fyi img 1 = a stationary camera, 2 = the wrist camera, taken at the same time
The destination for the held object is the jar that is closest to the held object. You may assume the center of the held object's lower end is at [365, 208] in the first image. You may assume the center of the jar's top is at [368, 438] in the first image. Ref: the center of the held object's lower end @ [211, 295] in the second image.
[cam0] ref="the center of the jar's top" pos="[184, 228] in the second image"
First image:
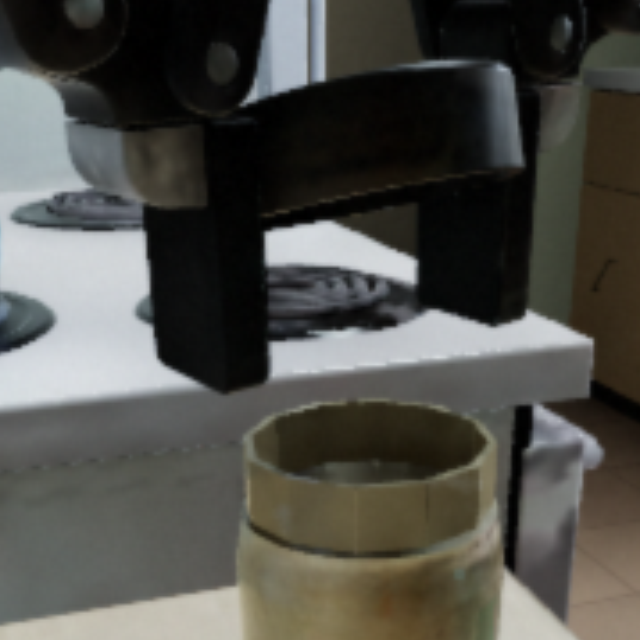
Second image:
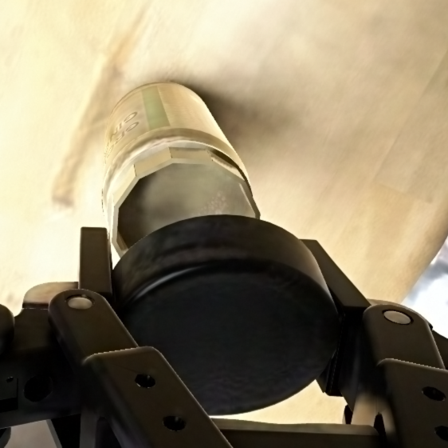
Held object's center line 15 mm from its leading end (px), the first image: [348, 104]
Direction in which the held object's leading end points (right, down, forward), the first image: [0.18, 0.95, 0.26]
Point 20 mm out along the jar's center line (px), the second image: [195, 260]
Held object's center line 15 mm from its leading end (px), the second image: [222, 347]
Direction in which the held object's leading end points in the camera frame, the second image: [0.02, -0.54, 0.84]
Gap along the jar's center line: 38.0 mm
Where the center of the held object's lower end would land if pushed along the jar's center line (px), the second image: [188, 228]
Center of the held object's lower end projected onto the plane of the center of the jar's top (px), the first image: [364, 440]
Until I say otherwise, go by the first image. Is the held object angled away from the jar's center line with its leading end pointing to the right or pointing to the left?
Right
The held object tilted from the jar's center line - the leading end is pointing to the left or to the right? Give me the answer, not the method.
Right
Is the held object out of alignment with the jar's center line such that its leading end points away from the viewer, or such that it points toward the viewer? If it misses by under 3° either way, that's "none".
Toward
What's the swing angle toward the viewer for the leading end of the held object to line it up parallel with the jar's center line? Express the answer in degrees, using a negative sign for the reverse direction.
-11
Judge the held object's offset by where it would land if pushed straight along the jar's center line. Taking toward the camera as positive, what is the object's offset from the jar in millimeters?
0.8 mm
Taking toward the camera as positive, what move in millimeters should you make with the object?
-0.8 mm
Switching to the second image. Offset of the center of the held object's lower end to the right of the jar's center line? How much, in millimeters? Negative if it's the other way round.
1.1
